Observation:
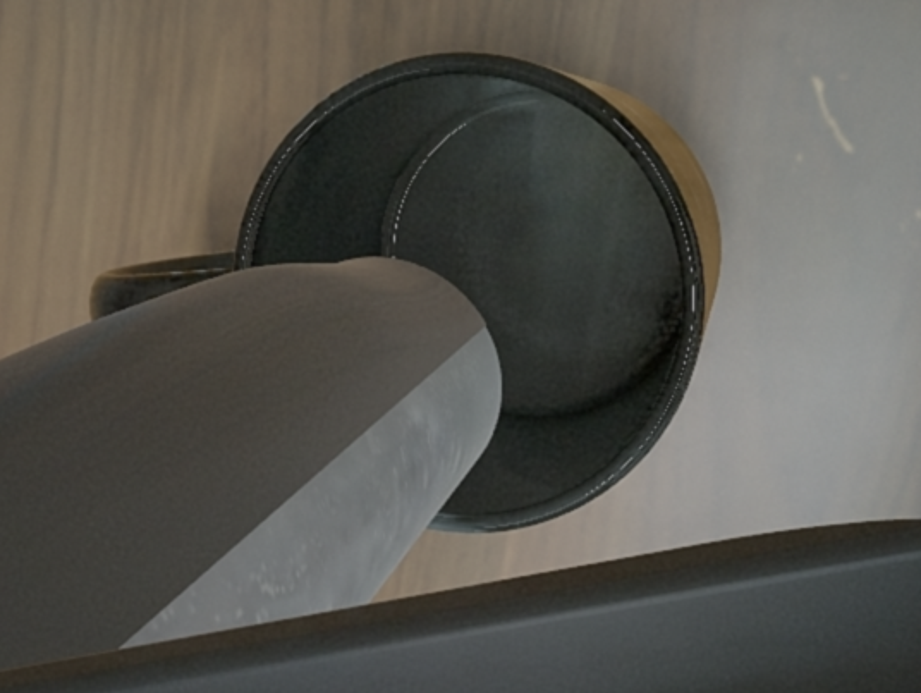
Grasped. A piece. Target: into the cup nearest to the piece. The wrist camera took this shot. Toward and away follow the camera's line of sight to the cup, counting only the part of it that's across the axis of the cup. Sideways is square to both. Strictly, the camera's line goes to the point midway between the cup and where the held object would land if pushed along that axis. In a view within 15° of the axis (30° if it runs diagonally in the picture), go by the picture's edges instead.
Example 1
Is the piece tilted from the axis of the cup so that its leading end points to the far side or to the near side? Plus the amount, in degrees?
1.0° to the near side

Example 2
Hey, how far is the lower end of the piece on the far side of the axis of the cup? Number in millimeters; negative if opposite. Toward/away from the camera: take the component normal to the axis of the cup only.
16

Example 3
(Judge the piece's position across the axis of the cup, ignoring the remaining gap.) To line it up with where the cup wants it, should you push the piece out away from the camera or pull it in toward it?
Pull in

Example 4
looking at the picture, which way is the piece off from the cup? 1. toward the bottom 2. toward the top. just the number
1

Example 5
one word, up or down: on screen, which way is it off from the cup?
down
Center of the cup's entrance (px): [453, 302]
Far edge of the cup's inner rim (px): [278, 410]
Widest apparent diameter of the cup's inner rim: 451 px
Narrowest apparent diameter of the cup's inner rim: 433 px
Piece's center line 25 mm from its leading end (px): [337, 413]
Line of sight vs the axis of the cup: 15.2°
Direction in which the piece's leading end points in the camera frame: [0.29, -0.23, 0.93]
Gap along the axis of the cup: 13 mm
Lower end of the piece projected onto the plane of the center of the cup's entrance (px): [400, 367]
